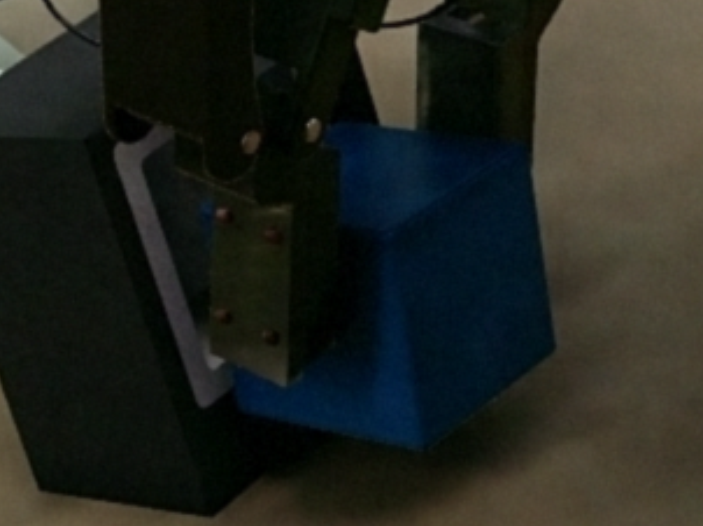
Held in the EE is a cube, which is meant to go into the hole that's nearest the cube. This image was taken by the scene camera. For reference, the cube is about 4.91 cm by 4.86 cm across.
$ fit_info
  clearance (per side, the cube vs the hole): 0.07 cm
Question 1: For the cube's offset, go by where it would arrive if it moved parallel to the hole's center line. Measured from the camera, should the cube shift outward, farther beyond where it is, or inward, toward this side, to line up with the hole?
Inward
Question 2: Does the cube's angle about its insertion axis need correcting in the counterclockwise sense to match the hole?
Yes.
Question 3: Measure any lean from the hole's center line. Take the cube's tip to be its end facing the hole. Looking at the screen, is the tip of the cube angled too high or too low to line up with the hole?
Too high
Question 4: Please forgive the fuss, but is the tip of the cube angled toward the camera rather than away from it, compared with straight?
Yes
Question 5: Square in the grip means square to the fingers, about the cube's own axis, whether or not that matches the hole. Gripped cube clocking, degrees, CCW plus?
-2°
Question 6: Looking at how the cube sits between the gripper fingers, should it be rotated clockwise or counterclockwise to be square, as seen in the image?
Counterclockwise
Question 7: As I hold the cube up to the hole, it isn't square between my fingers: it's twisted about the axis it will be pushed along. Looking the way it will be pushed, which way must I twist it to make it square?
Counterclockwise
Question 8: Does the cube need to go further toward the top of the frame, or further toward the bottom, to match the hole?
Further toward the top
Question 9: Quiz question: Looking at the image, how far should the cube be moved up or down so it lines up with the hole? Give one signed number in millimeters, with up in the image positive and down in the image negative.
+10 mm
